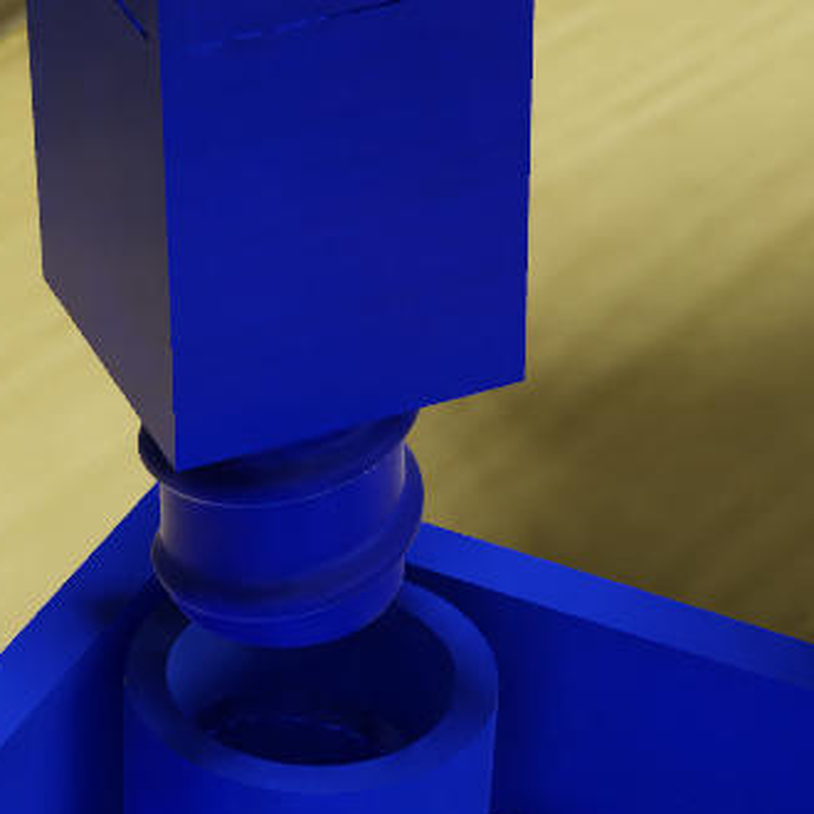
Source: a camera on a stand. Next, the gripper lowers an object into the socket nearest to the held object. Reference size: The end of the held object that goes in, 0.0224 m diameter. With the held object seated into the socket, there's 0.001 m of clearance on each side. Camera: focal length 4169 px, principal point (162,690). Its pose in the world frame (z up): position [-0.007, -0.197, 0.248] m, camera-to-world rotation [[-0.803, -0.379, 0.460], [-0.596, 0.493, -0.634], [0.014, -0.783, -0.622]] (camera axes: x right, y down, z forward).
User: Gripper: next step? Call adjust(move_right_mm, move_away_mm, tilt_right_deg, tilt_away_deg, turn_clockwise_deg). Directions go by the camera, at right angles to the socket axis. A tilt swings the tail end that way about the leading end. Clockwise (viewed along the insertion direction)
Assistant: adjust(2.9, -2.6, 3, 1, 0)

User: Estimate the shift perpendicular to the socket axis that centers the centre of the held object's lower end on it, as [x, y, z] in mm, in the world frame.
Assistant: [-3.9, 0.6, 0.0]

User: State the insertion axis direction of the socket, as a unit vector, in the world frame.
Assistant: [0.00, 0.00, -1.00]

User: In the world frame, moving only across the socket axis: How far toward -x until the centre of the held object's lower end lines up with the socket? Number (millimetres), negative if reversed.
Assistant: 3.9
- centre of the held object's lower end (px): (281,575)
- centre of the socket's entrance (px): (311,673)
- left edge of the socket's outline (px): (165,667)
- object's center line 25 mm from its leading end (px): (276,327)
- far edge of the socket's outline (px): (315,586)
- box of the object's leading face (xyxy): [159, 503, 404, 651]
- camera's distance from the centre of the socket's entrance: 35.2 cm
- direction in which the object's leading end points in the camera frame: [0.03, 0.77, 0.63]
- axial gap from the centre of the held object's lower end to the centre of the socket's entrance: 8.3 mm
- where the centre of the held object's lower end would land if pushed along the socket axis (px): (278,653)
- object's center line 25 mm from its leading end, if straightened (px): (291,325)
